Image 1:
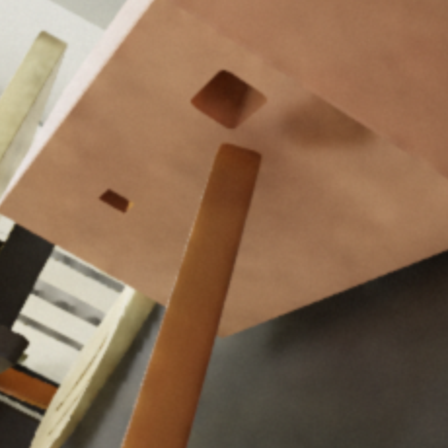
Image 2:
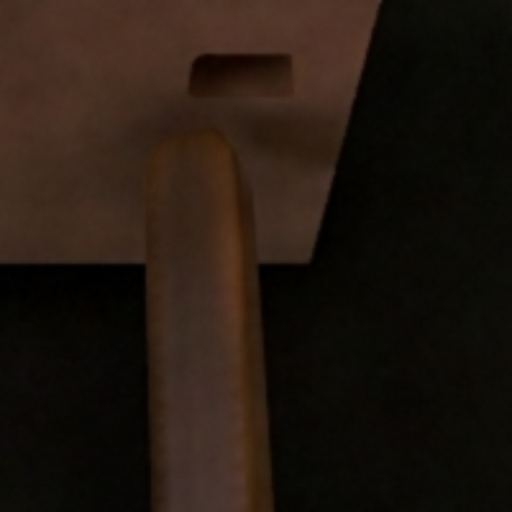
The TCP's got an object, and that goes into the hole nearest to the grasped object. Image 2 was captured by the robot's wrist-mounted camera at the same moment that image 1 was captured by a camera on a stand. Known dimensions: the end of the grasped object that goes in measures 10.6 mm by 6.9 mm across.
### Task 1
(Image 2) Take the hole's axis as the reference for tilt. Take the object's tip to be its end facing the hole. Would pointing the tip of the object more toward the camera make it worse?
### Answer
Yes
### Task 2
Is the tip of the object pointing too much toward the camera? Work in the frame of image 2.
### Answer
Yes
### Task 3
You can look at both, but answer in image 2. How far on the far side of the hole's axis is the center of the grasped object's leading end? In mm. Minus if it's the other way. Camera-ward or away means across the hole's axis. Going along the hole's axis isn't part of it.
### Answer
5.8
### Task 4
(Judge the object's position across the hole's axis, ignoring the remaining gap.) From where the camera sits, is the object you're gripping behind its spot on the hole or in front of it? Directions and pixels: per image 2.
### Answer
Behind
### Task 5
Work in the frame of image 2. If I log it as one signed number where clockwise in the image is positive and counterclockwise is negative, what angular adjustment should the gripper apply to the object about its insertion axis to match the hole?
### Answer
23°
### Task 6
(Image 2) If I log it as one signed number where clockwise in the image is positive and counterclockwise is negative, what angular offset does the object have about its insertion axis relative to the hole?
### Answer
-23°
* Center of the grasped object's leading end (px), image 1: [240, 156]
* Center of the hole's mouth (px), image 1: [227, 100]
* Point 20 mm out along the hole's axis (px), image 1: [178, 216]
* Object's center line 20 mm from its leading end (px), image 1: [206, 280]
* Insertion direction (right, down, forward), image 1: [0.34, -0.74, 0.57]
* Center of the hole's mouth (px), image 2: [246, 76]
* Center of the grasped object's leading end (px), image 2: [195, 140]
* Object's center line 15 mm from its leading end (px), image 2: [202, 281]
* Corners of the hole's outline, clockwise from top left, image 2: [191, 53], [308, 54], [299, 97], [186, 97]
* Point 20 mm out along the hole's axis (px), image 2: [259, 257]
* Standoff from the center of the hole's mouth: 3.7 mm
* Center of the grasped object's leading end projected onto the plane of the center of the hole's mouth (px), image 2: [194, 108]
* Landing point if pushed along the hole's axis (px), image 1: [247, 136]
